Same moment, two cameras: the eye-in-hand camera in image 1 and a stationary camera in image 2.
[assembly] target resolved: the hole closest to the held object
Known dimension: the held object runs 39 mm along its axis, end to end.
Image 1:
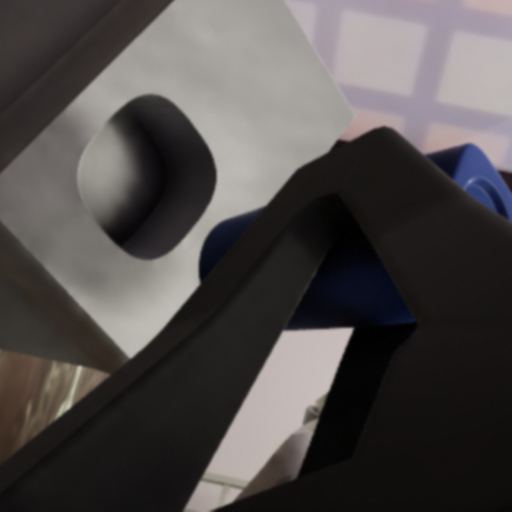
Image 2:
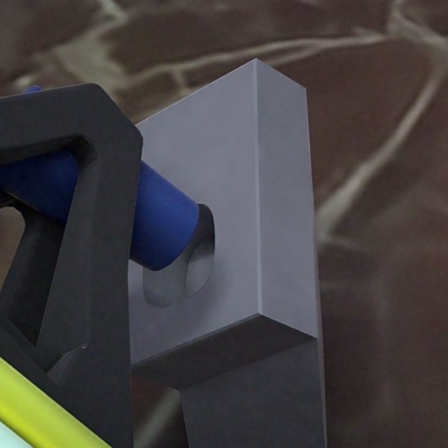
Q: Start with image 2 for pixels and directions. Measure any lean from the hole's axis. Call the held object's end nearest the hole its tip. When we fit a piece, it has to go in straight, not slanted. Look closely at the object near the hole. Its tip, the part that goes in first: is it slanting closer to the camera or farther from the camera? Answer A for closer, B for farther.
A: A

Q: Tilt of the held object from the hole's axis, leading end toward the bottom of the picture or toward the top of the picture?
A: down

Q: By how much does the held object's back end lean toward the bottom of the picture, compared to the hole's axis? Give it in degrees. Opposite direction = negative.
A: -7

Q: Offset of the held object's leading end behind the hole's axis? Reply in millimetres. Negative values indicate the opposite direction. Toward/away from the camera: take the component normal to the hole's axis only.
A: -13.9
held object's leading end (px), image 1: (240, 275)
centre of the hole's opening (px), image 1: (151, 177)
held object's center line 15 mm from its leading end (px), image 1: (322, 258)
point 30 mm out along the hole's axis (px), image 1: (294, 182)
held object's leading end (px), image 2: (172, 235)
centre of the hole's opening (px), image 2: (178, 255)
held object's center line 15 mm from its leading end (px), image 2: (111, 197)
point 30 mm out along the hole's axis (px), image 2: (65, 206)
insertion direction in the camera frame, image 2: [0.65, 0.36, 0.67]
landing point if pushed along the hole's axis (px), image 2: (223, 258)
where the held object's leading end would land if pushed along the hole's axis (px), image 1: (179, 266)

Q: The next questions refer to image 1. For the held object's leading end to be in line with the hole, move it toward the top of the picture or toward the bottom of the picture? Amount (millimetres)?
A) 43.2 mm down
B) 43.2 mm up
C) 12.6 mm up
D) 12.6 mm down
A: C

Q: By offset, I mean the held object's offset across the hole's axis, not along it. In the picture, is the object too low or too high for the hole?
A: It's too low in the picture.
